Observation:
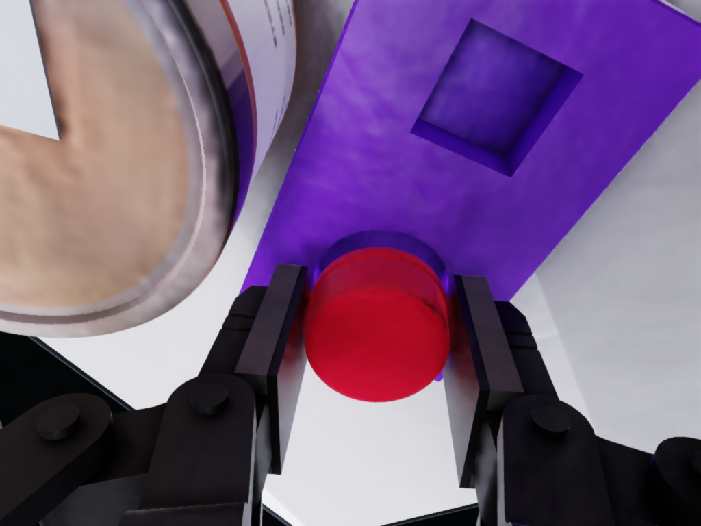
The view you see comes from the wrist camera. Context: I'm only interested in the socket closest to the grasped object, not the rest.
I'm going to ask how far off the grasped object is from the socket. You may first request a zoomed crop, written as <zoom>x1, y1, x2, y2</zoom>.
<zoom>280, 100, 540, 360</zoom>
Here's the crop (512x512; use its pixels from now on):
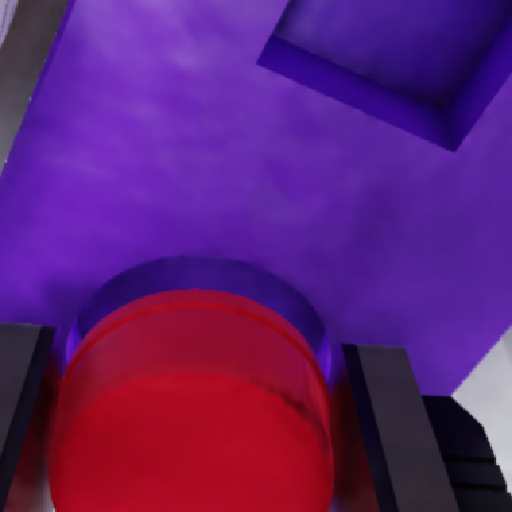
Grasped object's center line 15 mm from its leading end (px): (188, 493)
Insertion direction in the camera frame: [0.09, -0.61, 0.78]
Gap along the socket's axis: 11.7 mm
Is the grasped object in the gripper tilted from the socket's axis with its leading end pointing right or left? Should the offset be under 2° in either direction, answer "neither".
neither
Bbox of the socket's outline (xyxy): [66, 254, 330, 460]
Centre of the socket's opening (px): (196, 365)
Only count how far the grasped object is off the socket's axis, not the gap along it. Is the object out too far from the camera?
No
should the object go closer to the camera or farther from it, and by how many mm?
farther from the camera, 3.7 mm
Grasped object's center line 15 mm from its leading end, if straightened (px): (184, 509)
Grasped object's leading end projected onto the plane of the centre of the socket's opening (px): (197, 342)
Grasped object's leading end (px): (192, 408)
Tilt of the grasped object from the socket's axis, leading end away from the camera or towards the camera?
Away
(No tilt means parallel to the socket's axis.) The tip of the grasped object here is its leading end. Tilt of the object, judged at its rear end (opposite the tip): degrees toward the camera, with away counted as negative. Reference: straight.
8°
